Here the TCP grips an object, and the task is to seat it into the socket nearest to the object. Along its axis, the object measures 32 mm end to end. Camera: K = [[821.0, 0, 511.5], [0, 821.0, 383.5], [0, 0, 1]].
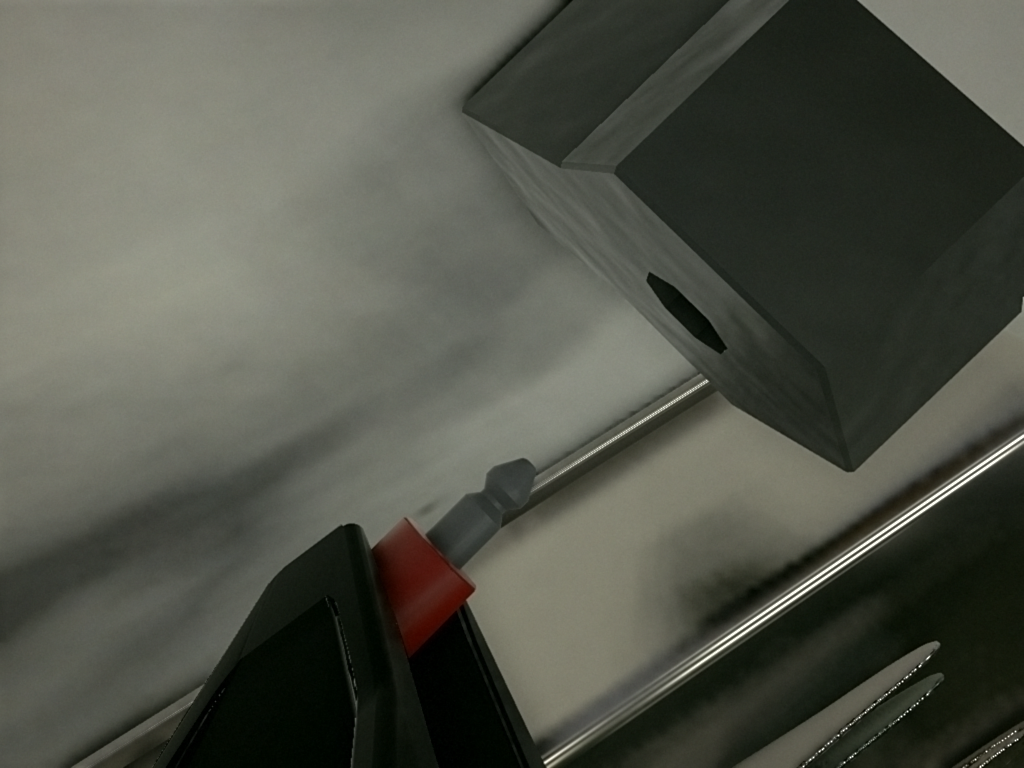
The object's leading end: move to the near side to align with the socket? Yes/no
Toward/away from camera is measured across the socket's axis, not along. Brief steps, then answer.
Leading end at (530, 463), socket at (685, 313)
Gap along the axis ≈ 25.6 mm
Pushed straight in, it lands at (681, 318)
Its miss has a component of 6.3 px to the far side
Scale that way ≈ 1.69 px/mm
Offset = 6.3 / 1.69 = 3.7 mm
Final answer: Yes

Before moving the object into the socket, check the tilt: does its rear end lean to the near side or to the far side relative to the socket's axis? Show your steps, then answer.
If it were straight, the object would be seen about 93° from end-on
It's seen about 85° from end-on
Its rear end leans 93 - 85 = 8° to the near side, so its leading end points to the far side
Final answer: Near side

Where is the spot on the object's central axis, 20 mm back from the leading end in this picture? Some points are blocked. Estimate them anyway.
(412, 581)

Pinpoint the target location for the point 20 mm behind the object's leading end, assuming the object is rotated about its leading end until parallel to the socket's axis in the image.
(413, 576)
